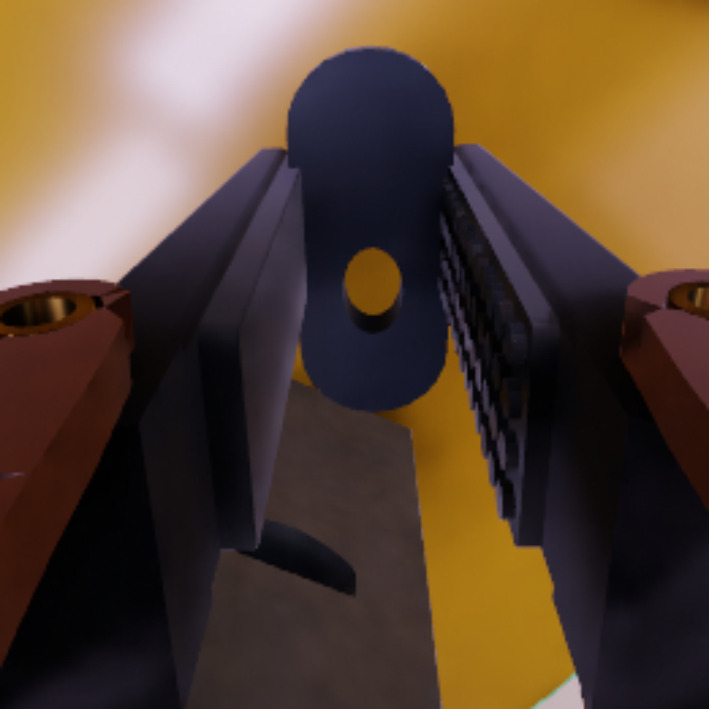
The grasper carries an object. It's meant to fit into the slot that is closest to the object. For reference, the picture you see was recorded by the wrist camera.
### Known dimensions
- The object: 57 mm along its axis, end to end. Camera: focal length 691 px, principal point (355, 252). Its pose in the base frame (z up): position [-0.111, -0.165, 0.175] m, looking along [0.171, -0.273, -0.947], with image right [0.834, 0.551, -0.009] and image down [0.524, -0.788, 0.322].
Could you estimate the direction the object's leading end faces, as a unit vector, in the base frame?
[0.57, -0.82, -0.04]
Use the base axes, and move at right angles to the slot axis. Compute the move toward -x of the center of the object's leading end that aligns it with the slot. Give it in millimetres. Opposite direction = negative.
0.3
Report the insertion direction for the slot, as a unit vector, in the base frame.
[0.14, -0.99, 0.00]
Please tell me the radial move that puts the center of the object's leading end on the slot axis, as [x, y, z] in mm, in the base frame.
[-0.3, 0.0, -2.2]
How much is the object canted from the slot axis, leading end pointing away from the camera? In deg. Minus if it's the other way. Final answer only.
10
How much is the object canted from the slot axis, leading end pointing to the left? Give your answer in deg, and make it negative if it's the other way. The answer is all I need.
-25
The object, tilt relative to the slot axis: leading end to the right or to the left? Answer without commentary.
Right
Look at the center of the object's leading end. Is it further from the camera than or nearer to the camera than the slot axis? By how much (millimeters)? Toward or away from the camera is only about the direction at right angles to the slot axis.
2.0 mm nearer
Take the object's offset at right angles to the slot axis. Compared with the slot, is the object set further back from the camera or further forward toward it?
Further forward
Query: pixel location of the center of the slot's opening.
(288, 547)
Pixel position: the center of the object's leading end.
(374, 402)
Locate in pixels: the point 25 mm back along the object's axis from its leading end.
(372, 263)
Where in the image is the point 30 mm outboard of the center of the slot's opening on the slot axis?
(358, 420)
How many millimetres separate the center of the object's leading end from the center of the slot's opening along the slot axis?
35.7 mm
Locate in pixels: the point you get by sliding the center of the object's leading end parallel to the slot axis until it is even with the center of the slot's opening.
(288, 557)
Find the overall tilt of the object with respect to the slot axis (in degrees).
27
